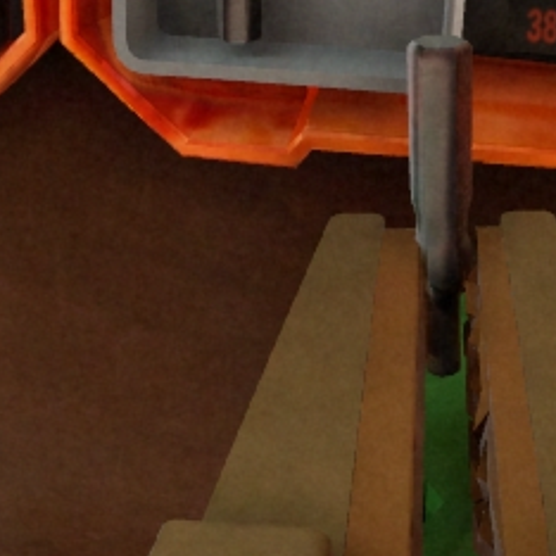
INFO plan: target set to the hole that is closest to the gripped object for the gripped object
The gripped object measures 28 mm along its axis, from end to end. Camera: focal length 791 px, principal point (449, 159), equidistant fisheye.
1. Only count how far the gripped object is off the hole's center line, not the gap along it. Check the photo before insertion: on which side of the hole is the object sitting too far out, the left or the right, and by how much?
The right, 2.2 mm
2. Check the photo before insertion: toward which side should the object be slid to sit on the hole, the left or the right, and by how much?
The left, 2.2 mm
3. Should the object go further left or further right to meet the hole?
left
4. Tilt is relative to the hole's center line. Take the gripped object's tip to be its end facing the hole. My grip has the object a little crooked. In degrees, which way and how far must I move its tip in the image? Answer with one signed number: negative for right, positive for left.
3.8°
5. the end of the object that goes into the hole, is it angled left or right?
right
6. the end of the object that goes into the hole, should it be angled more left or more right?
left
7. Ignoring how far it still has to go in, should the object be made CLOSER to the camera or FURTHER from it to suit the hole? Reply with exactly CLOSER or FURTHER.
CLOSER
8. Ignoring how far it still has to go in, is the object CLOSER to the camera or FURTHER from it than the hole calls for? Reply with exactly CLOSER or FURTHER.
FURTHER
